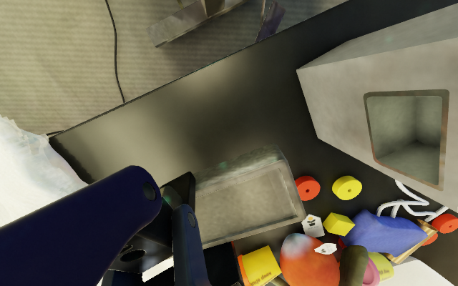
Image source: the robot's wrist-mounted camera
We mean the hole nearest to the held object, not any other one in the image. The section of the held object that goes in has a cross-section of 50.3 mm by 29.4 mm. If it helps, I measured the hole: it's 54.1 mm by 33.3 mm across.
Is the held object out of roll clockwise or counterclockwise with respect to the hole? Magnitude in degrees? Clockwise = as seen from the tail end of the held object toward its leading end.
0.9° counterclockwise

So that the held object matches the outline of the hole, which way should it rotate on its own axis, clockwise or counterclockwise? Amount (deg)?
0.9° clockwise

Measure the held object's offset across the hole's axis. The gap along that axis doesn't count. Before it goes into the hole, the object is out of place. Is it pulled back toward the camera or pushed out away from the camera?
Pushed out

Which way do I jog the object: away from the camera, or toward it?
toward

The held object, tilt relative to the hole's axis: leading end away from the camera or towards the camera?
towards

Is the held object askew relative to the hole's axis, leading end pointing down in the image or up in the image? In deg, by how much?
7.6° down

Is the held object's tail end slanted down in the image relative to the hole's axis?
no

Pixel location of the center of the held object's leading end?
(291, 178)

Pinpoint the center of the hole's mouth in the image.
(399, 137)

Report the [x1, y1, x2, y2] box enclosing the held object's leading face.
[276, 142, 307, 217]

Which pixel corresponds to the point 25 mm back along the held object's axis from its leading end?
(254, 189)

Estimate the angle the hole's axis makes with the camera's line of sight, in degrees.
53.4

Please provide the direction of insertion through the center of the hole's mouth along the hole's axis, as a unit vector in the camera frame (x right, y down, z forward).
[0.88, -0.46, -0.13]

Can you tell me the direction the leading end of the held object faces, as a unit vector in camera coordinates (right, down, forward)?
[0.91, -0.36, -0.22]

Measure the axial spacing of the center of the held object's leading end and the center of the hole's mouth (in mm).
63.4

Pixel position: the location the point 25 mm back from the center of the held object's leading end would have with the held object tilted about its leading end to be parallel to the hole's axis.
(256, 194)

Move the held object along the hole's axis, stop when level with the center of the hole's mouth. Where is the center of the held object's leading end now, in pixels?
(390, 131)

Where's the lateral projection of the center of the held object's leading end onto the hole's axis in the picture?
(295, 185)
